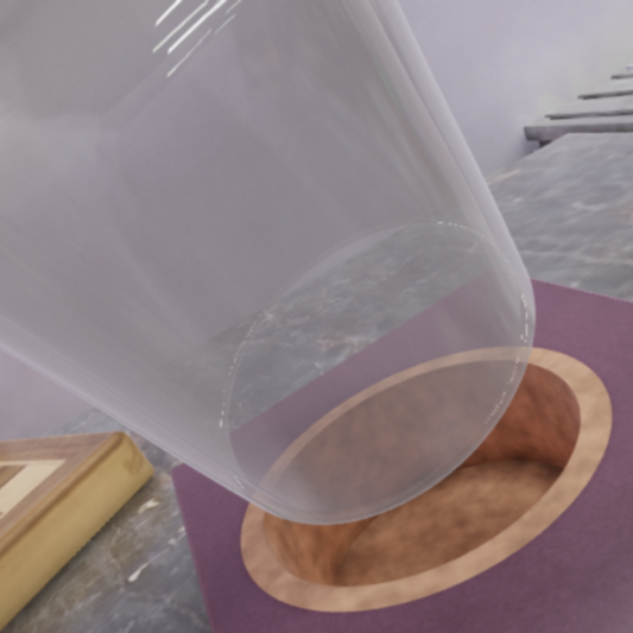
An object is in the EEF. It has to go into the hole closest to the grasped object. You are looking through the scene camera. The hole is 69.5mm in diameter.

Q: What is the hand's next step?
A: Swing the object's back end 11 degrees right and 22 degrees away from the camera, pivoting on its leading end. Move the object 0.7 mm towards the camera. Then slide it straight in.
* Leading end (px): [360, 359]
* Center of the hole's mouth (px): [409, 457]
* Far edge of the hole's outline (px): [376, 393]
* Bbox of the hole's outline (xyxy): [263, 360, 579, 586]
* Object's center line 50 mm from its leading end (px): [177, 159]
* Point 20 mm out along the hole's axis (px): [368, 378]
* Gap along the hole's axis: 24.1 mm
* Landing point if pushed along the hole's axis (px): [410, 454]
